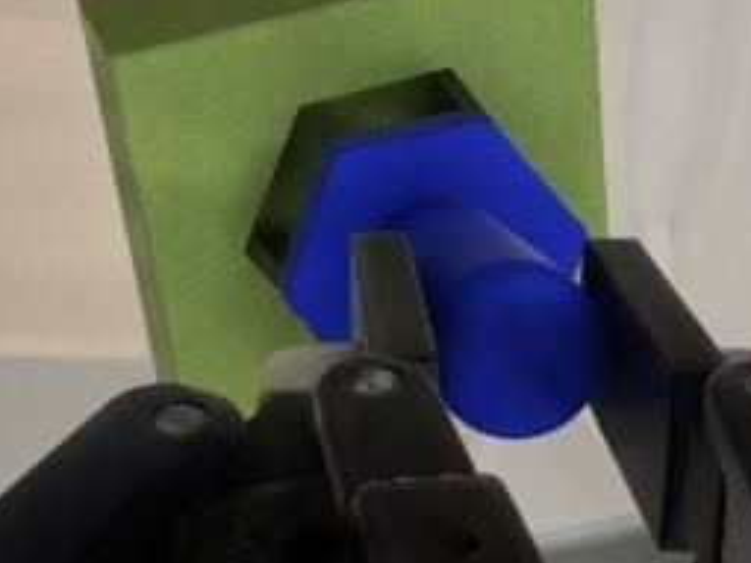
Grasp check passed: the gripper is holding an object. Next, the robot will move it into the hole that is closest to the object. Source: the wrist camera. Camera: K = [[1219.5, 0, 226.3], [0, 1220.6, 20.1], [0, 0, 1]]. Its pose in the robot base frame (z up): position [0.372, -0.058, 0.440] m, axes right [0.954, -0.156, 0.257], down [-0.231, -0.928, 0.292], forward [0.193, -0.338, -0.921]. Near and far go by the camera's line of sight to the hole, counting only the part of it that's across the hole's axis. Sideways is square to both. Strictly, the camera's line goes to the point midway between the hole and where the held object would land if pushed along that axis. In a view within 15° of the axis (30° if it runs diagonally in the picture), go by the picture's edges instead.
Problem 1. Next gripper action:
Tilt the object's back end 19° farther from the camera, pivoting on its leading end. Shift the object 3.5 mm closer to the camera. Then slide it straight in.
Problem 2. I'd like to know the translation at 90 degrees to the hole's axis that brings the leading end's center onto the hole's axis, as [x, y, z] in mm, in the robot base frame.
[-1.3, 3.3, 0.0]
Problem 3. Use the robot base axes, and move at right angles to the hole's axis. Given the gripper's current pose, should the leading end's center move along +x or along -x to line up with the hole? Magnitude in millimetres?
1.3 mm -x
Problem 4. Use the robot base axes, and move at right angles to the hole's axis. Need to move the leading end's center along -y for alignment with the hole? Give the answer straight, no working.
no
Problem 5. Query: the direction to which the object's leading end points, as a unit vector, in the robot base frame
[0.14, -0.28, -0.95]
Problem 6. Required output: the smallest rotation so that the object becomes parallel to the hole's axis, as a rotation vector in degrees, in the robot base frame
[17, 8, 0]
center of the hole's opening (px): x=391, y=211
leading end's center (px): x=420, y=248
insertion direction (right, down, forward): [-0.26, -0.29, 0.92]
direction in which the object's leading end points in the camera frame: [-0.06, -0.05, 1.00]
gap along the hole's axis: 8.6 mm
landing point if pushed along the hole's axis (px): x=400, y=225
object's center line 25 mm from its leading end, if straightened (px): x=488, y=326
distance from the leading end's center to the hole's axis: 3.6 mm
